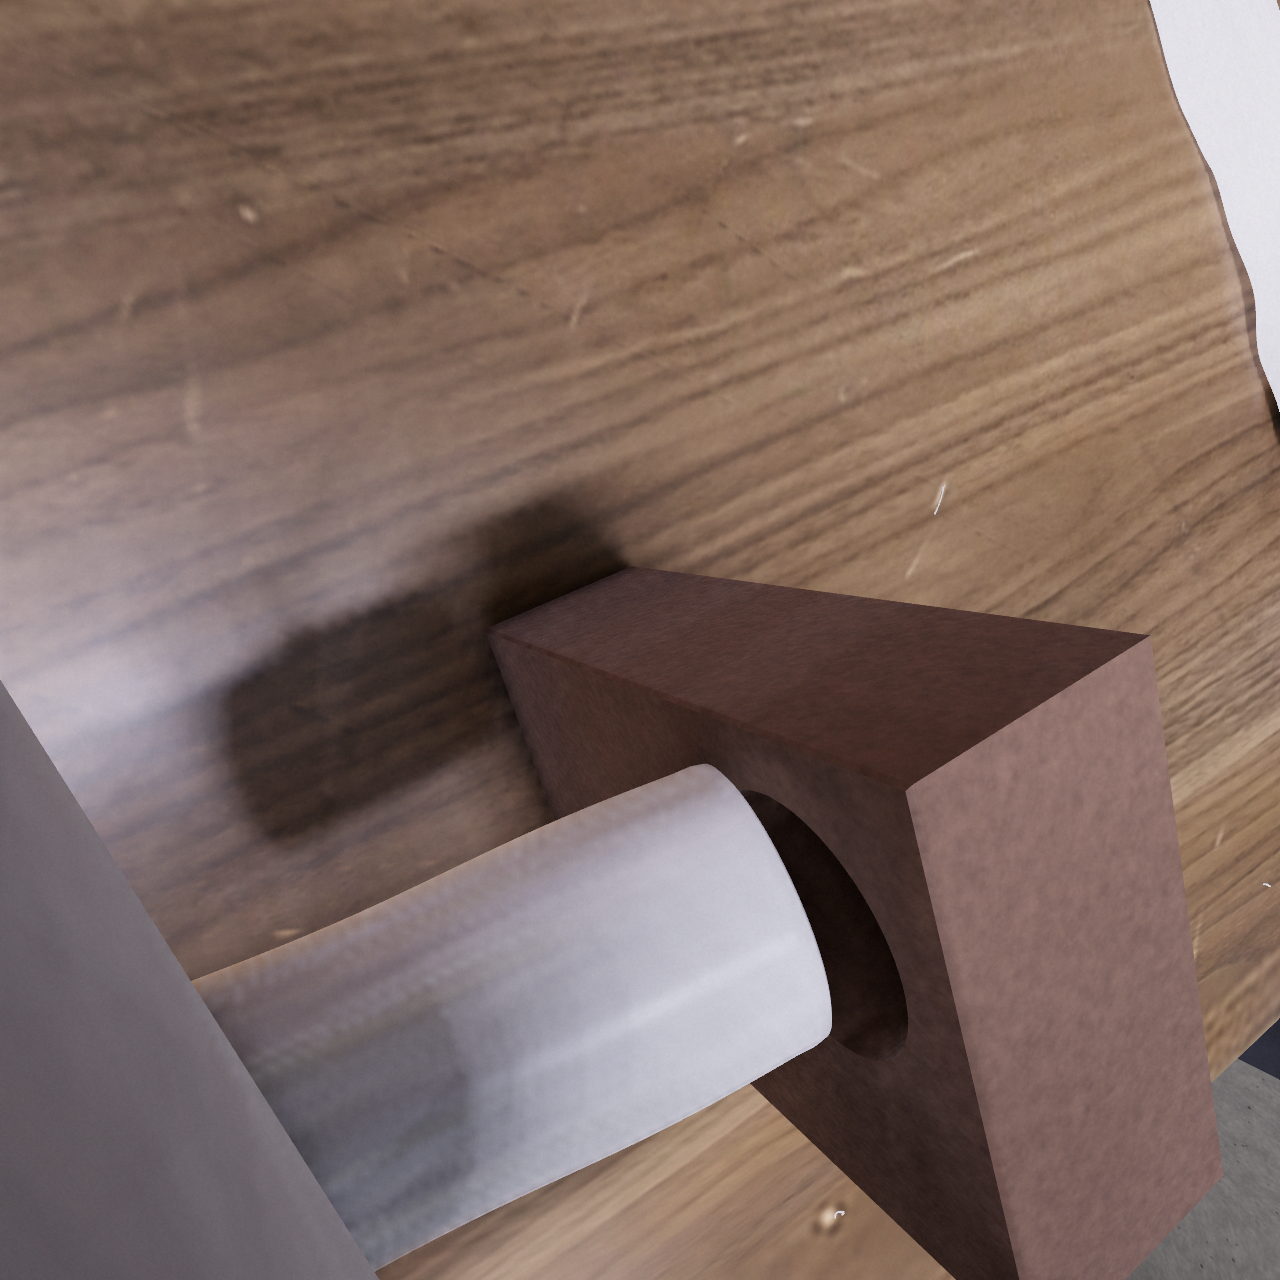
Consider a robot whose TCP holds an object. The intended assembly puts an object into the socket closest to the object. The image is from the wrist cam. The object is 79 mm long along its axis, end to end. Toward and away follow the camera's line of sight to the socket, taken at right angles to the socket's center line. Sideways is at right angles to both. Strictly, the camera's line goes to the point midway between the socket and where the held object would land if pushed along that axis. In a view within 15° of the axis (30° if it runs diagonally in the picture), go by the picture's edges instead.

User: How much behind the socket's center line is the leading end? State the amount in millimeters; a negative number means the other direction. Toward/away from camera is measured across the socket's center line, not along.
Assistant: -4.2
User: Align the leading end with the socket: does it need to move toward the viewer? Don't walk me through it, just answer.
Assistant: No
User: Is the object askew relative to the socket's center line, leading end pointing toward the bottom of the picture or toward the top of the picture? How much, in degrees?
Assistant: Down, 6.9°
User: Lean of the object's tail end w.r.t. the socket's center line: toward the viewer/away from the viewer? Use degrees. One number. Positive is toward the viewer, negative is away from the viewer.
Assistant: -9.1
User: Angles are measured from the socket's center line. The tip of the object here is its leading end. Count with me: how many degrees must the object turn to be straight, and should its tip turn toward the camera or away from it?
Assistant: 9.1 degrees, away from the camera.
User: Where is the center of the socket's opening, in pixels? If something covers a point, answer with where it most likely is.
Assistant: (803, 924)
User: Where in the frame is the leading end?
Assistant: (762, 895)
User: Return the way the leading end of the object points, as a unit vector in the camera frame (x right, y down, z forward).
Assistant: [0.91, -0.36, 0.21]
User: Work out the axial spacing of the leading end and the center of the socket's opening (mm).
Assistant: 4.0 mm
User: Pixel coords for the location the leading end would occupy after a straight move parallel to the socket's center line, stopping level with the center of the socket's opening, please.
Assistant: (791, 877)
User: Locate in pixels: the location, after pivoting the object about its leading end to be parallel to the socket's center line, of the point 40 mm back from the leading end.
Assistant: (408, 1121)
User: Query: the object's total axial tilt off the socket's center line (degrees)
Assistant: 11.4°
